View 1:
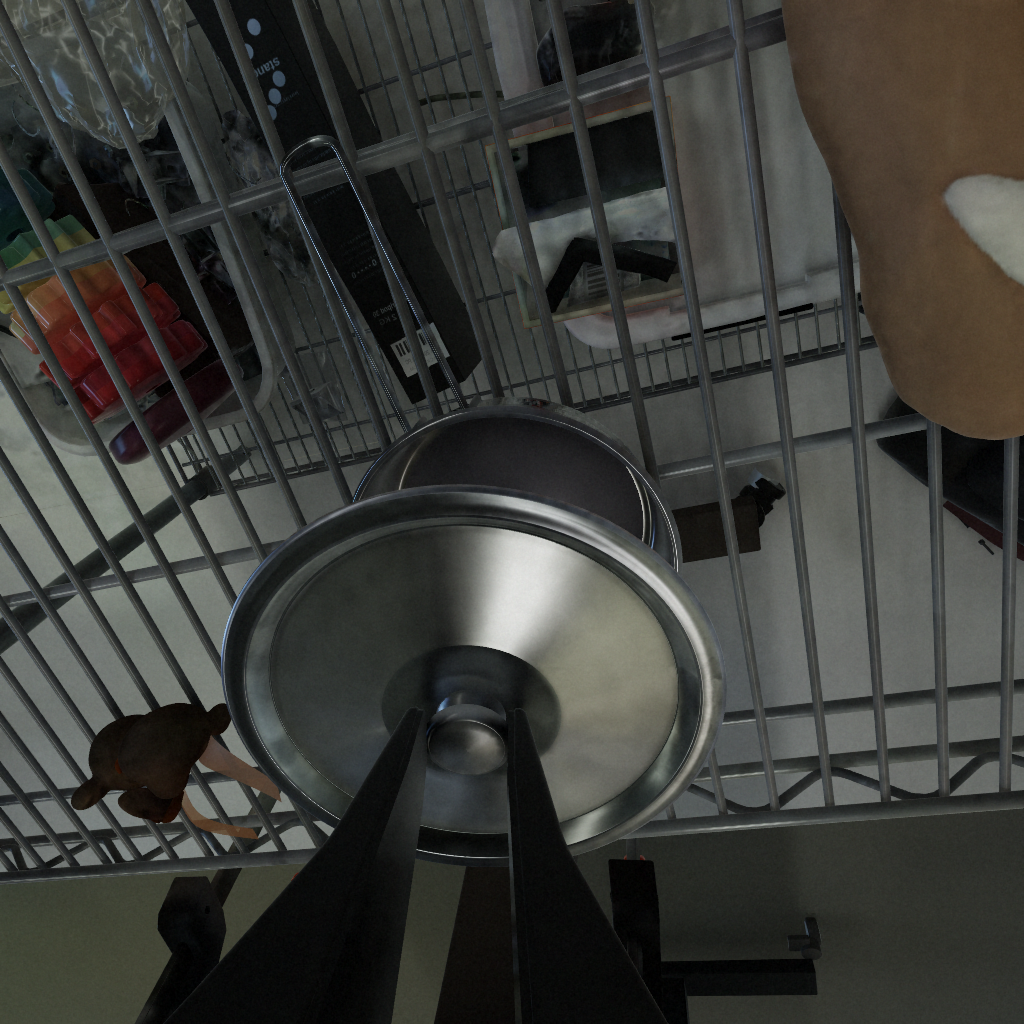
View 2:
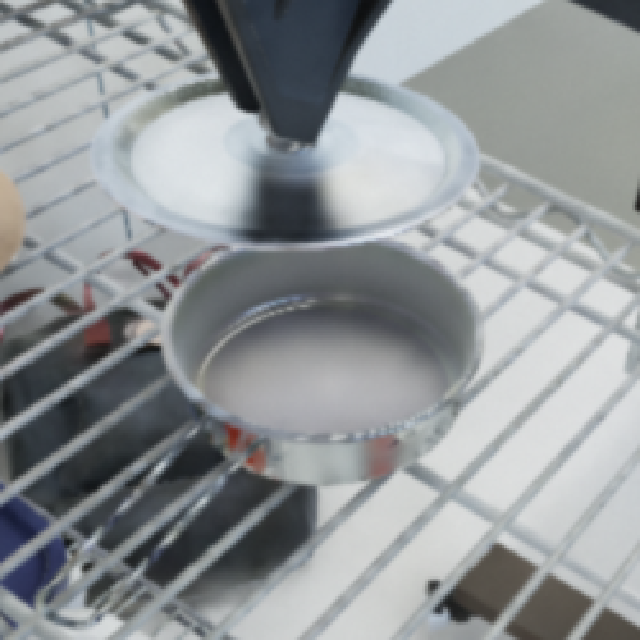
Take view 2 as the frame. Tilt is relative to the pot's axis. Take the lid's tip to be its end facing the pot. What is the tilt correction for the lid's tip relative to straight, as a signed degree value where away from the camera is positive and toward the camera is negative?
+6°
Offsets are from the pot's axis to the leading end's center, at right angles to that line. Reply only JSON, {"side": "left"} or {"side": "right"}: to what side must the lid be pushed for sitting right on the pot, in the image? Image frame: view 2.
{"side": "right"}
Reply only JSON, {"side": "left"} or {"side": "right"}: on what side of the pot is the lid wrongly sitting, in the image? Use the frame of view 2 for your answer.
{"side": "left"}
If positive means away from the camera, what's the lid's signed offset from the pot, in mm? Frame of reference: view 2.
-3 mm
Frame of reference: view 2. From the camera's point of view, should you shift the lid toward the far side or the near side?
The far side
